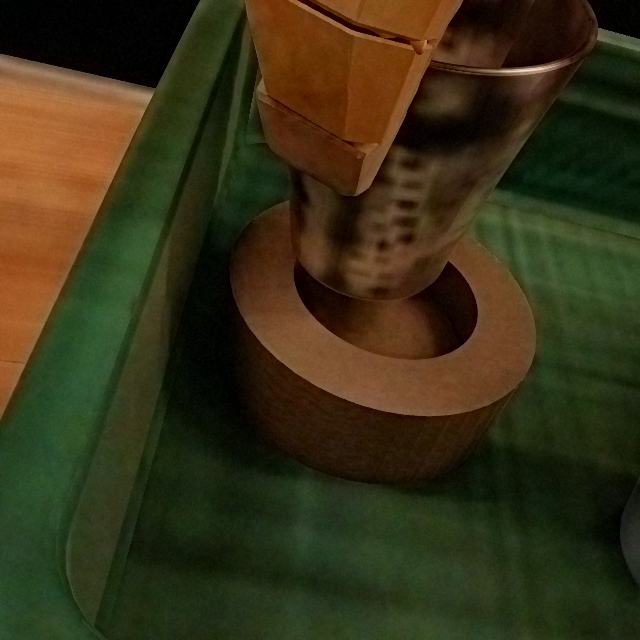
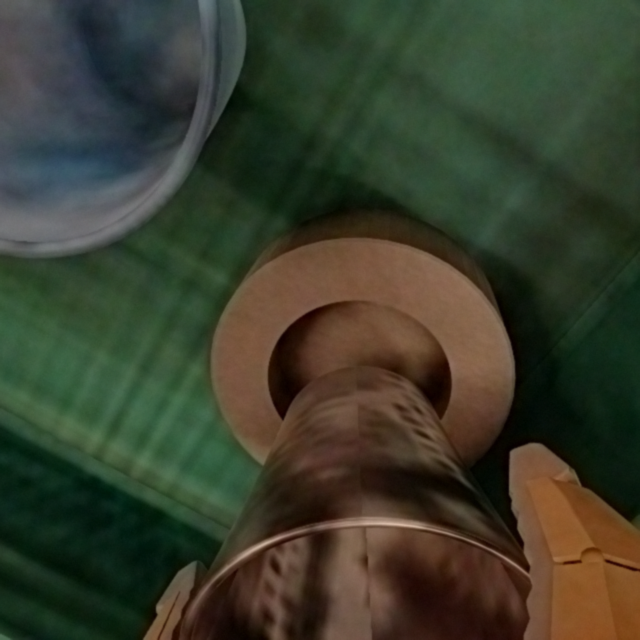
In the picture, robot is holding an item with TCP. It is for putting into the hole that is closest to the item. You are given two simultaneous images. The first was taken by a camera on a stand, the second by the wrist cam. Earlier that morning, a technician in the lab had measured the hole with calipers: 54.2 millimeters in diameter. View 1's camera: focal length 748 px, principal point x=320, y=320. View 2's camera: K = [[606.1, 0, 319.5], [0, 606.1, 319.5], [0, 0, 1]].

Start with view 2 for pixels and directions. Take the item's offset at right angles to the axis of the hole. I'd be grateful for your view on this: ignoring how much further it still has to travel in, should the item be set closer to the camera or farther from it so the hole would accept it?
closer
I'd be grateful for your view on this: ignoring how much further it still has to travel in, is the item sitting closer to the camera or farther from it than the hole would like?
farther
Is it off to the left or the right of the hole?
right
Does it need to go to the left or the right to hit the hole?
left
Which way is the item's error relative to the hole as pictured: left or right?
Right
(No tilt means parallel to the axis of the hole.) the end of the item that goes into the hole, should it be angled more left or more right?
right
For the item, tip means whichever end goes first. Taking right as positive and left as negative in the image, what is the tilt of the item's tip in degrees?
-5°
